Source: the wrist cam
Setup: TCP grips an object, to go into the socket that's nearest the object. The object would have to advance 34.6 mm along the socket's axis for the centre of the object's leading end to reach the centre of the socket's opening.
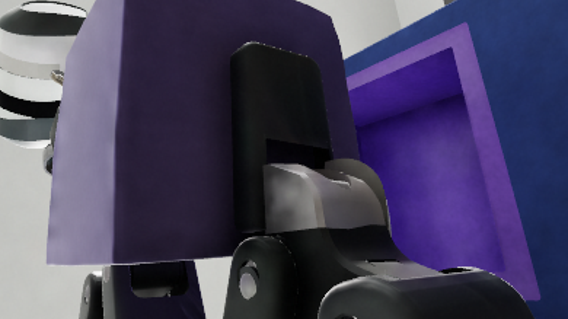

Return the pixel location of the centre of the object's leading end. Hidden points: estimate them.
[278, 144]
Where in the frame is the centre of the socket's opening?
[378, 168]
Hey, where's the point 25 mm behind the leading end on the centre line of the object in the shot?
[210, 136]
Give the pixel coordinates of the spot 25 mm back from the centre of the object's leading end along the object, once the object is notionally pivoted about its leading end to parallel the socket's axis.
[211, 126]
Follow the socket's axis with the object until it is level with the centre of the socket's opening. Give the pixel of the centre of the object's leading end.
[352, 165]
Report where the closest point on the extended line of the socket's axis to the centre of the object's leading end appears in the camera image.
[301, 146]
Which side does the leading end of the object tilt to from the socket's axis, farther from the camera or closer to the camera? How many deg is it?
3° farther
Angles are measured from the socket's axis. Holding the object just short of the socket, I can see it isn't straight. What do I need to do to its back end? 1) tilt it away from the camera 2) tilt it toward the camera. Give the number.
1
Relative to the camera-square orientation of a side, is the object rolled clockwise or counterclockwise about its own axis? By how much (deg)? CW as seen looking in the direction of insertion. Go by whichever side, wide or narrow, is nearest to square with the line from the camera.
19° counterclockwise
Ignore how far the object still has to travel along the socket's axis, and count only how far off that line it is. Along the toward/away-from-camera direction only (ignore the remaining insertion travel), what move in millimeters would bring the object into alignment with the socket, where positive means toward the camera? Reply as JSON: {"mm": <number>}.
{"mm": 10.4}
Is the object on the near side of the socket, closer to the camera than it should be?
No
